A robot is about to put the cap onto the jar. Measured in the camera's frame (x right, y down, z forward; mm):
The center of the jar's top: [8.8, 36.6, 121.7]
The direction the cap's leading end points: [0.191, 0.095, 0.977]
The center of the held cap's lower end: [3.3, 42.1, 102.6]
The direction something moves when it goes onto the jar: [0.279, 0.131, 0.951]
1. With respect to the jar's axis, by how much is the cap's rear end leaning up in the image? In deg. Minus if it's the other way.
-2
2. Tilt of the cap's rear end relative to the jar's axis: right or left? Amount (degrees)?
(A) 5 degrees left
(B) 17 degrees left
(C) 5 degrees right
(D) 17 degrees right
C
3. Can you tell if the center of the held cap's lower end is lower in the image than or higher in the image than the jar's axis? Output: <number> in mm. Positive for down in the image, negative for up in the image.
8.0
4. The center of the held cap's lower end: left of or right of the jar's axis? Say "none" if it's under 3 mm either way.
none
